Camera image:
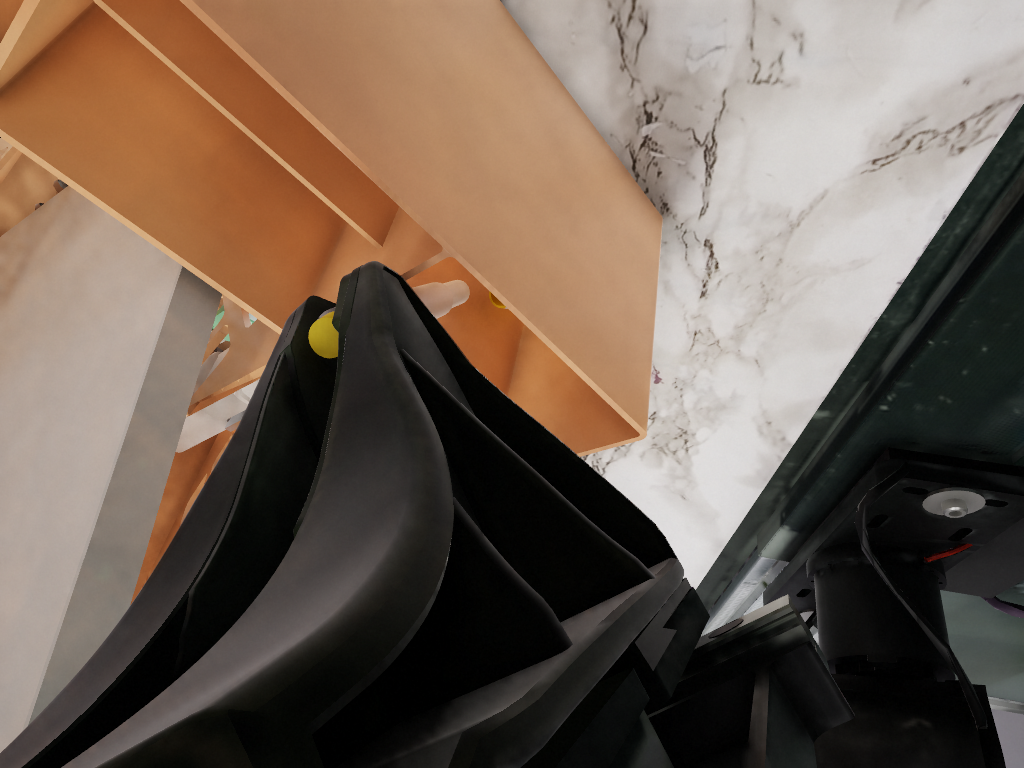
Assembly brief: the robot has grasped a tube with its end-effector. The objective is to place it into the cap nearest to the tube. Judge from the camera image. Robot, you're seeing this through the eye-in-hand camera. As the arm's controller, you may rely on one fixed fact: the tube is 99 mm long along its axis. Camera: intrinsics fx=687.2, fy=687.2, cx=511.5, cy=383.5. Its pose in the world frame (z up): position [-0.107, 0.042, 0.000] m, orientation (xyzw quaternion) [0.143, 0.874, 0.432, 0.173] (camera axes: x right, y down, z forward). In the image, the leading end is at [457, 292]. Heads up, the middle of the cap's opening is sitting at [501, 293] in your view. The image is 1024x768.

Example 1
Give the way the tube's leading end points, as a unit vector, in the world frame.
[0.25, 0.62, -0.74]
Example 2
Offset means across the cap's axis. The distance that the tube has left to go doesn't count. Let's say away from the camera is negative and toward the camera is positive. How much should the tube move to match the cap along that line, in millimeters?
+3.3 mm
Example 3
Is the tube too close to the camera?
No.
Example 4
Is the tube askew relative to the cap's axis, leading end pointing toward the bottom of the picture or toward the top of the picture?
up
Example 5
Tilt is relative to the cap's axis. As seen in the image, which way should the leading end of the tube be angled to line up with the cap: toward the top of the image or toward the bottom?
bottom
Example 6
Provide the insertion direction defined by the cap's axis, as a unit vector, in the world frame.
[0.00, 0.73, -0.68]
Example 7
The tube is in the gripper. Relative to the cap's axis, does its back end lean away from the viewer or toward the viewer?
toward
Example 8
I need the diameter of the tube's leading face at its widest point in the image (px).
24 px
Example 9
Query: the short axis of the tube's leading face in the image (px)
23 px
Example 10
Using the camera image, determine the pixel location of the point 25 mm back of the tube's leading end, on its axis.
[437, 299]
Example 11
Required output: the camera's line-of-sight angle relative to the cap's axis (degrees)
25.4°
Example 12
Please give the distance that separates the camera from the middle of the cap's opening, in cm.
23.9 cm
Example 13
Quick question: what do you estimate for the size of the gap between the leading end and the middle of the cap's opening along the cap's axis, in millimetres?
25.1 mm
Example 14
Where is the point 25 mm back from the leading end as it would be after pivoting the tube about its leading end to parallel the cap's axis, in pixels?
[414, 291]
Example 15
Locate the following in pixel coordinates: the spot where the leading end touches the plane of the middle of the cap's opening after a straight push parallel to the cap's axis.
[493, 292]
